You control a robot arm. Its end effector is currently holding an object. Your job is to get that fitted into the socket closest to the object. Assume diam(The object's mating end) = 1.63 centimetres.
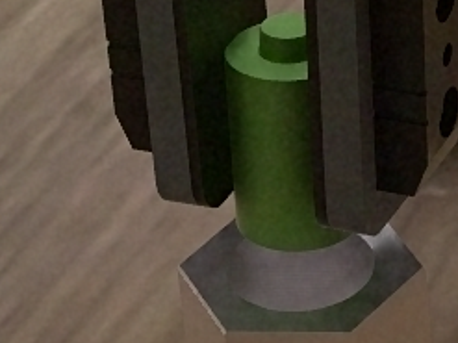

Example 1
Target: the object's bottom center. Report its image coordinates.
[299, 219]

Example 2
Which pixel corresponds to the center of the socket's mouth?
[300, 265]

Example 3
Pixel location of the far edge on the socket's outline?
[296, 222]

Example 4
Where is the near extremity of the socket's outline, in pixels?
[304, 311]

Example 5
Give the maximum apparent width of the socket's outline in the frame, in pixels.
149 px

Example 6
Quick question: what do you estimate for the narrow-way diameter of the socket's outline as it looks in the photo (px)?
89 px

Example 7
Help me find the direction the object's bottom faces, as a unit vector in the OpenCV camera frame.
[0.07, 0.85, 0.52]

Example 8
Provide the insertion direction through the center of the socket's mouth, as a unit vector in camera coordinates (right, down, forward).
[0.11, 0.79, 0.60]

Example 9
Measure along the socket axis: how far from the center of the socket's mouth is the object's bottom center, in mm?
3.9 mm

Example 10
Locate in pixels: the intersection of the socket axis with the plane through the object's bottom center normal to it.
[298, 241]

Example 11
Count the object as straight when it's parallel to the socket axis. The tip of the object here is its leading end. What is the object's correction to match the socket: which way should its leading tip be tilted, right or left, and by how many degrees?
Right, 1.9 degrees

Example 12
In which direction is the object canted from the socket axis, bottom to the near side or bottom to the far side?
near side

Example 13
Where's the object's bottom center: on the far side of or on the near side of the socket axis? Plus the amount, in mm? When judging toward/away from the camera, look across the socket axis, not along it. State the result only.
far side, 4.6 mm

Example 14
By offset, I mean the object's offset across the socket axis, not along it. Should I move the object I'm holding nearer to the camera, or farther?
I should move it nearer.
